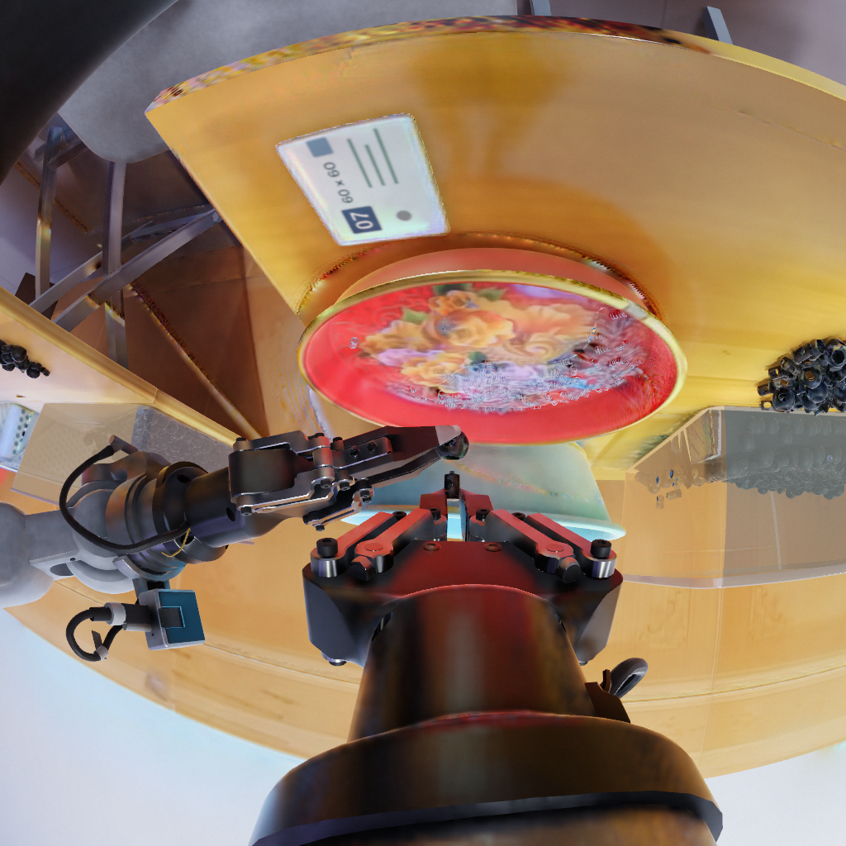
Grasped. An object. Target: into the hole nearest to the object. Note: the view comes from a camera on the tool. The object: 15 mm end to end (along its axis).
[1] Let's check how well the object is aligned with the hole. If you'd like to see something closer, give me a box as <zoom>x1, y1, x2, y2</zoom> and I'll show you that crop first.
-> <zoom>400, 420, 500, 520</zoom>
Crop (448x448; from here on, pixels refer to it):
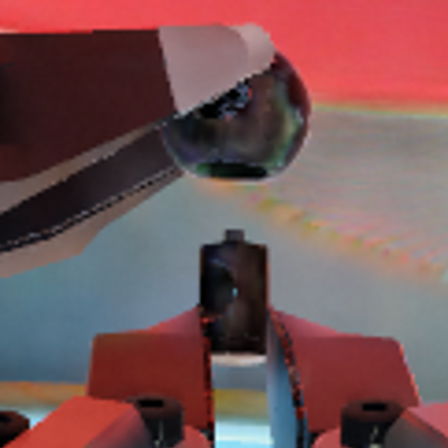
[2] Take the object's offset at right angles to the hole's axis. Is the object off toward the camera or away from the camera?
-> away from the camera
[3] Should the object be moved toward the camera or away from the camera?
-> toward the camera
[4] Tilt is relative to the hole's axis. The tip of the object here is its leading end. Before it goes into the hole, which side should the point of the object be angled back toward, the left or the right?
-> It should be angled back toward the right.
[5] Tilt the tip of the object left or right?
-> Right
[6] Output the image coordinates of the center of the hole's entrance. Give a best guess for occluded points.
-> (230, 170)
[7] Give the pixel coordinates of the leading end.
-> (234, 231)
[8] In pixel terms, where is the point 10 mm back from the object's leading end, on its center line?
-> (233, 314)
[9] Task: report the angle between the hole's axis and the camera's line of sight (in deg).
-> 77°
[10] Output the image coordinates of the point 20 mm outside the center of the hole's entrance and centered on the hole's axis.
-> (217, 339)
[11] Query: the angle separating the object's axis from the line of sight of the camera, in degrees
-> 78°
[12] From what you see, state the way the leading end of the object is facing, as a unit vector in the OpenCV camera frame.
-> [0.02, -0.95, 0.31]
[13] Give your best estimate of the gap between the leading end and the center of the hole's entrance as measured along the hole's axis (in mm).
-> 6.3 mm
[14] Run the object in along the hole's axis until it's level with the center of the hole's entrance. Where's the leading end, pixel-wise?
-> (238, 179)
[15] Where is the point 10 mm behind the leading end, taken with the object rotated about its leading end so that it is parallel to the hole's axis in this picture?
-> (228, 314)
